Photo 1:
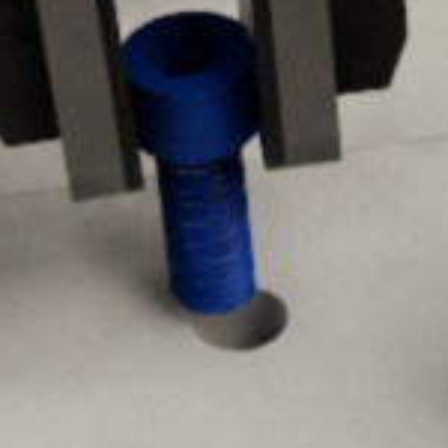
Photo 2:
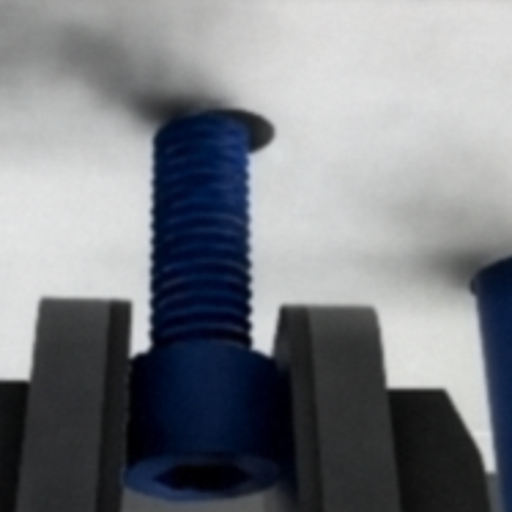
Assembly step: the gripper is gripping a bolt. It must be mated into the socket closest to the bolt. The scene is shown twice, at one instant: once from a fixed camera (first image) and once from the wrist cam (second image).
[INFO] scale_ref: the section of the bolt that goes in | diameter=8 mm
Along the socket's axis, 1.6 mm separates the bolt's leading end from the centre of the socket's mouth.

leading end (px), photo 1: (213, 288)
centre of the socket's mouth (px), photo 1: (239, 317)
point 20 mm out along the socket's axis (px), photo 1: (223, 154)
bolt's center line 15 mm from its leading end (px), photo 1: (200, 165)
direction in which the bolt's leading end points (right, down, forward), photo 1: [0.11, 0.71, 0.70]
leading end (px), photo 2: (200, 135)
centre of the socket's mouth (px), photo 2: (222, 134)
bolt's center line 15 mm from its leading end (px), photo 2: (201, 305)
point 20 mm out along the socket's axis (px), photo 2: (225, 361)
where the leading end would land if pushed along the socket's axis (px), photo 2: (200, 118)
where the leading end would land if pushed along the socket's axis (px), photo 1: (214, 301)
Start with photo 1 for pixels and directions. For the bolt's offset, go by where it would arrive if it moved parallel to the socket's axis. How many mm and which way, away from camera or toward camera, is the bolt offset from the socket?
2.7 mm away from the camera.
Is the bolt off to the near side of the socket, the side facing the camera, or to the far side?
far
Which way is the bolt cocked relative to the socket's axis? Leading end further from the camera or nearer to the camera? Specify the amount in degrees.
nearer, 0.6°
